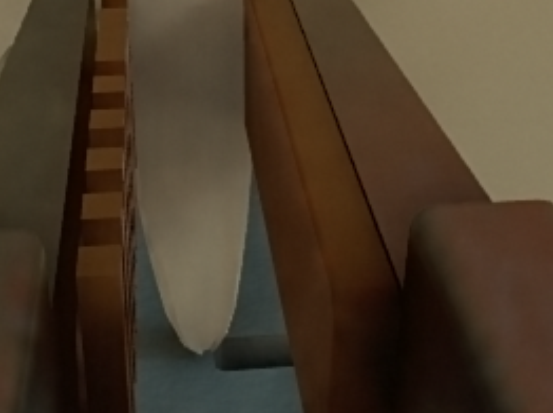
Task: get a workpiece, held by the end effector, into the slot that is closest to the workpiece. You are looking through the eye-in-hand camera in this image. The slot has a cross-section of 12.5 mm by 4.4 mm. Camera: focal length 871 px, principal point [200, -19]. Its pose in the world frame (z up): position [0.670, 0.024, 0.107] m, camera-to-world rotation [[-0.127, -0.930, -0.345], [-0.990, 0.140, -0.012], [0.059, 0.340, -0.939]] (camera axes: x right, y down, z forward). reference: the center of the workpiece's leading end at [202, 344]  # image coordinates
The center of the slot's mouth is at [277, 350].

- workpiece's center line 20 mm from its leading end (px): [192, 166]
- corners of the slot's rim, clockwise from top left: [212, 338], [336, 329], [346, 362], [215, 372]
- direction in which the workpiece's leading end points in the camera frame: [0.04, 0.94, 0.34]
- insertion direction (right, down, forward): [0.03, 0.94, 0.34]
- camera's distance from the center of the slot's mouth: 9.2 cm
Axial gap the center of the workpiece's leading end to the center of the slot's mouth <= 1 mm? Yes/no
yes
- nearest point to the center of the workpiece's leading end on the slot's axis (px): [277, 345]
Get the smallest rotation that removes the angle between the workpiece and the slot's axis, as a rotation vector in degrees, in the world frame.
[0, 0, -1]
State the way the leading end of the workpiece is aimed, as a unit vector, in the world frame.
[-1.00, 0.08, 0.01]
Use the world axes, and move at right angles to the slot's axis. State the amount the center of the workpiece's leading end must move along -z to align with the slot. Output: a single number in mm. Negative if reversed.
-0.9
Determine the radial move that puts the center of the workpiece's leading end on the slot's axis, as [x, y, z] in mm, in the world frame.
[-0.7, -7.2, 0.9]
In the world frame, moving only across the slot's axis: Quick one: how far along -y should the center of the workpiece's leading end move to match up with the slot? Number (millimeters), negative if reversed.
7.2
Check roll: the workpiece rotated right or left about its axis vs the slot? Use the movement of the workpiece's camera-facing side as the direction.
right
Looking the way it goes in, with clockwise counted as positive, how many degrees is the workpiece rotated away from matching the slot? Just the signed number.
-19
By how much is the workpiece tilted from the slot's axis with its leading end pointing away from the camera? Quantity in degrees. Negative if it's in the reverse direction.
0
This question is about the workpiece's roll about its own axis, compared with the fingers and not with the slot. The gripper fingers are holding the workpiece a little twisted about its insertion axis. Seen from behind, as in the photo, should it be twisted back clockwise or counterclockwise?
Clockwise
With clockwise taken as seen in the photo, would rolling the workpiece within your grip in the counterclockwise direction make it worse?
Yes
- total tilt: 1°
